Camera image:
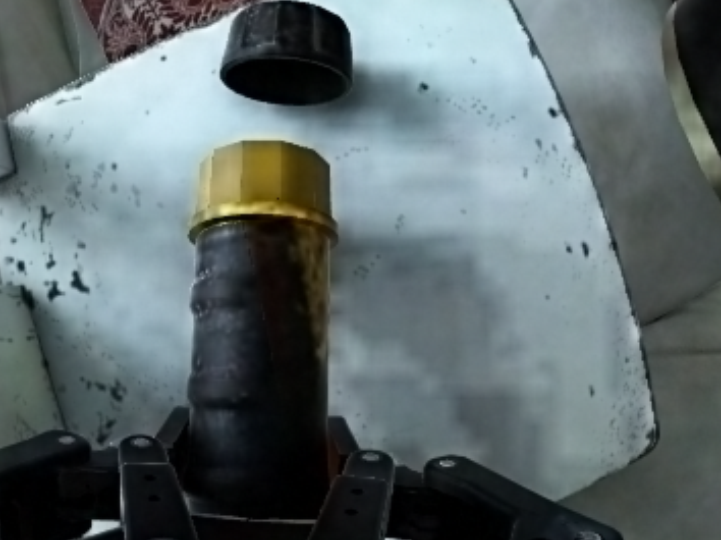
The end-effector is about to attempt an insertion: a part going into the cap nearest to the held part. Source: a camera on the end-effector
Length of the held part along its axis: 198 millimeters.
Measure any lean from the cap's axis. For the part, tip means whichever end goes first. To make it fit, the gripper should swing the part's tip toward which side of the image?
Right
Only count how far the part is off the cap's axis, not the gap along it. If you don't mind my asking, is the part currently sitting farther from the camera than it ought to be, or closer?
closer
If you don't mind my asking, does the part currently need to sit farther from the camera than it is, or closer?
farther
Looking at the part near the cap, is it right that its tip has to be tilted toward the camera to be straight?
Yes
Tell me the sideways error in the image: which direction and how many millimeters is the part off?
Left, 4.8 mm
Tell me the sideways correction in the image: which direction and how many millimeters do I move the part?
Right, 4.8 mm
